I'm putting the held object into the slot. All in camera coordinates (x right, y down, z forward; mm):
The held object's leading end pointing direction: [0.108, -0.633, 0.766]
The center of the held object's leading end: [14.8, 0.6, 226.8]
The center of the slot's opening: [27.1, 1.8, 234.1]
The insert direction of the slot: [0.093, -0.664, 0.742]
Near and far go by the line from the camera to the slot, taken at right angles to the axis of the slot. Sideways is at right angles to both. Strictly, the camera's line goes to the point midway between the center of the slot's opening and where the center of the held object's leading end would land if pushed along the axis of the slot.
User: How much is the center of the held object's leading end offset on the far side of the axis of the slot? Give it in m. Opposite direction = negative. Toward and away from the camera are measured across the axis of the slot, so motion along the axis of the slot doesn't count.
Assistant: -0.006
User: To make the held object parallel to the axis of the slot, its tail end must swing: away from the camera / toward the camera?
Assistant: away
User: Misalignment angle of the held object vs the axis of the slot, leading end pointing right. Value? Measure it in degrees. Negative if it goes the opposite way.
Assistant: 1
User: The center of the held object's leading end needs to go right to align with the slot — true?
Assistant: yes
